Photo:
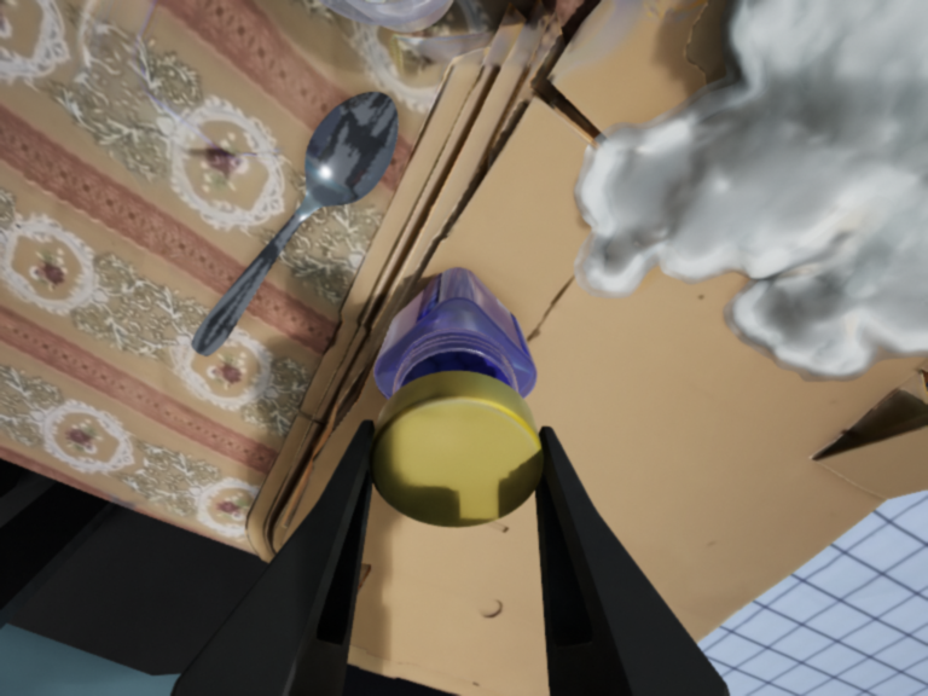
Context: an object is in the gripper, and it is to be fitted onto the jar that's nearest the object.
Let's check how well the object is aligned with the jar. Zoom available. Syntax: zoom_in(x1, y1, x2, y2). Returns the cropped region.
zoom_in(360, 240, 670, 550)
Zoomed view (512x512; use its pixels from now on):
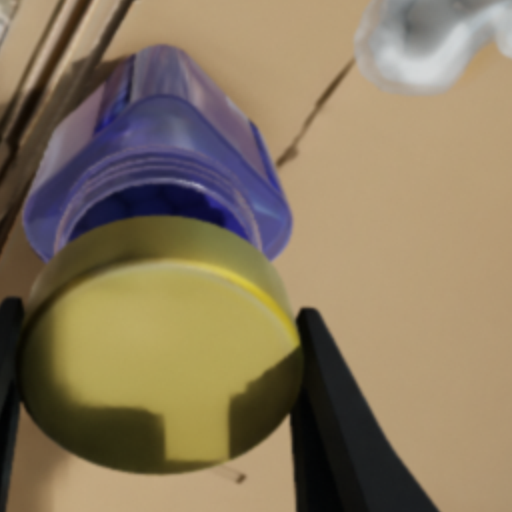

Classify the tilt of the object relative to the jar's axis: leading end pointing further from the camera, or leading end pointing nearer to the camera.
nearer

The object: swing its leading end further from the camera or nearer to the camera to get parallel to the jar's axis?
further

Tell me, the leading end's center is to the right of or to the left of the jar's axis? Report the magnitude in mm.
0.3 mm right

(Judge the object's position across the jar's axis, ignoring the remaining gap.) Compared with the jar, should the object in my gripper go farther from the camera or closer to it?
It should go farther from the camera.

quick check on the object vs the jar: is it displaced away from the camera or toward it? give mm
toward the camera, 2.1 mm

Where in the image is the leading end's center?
(159, 327)

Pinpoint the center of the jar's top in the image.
(158, 270)

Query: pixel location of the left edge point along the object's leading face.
(26, 327)

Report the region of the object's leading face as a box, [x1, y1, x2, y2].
[26, 214, 290, 420]

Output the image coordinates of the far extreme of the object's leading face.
(158, 421)

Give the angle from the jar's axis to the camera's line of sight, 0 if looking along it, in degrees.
33

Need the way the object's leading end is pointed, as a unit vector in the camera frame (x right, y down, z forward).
[-0.02, -0.48, 0.88]

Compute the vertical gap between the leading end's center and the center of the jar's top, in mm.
25.8

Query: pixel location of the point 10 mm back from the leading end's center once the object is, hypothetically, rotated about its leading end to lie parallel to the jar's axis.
(159, 357)

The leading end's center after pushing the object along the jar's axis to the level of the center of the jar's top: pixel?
(159, 263)

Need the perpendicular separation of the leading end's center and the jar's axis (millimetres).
2.2
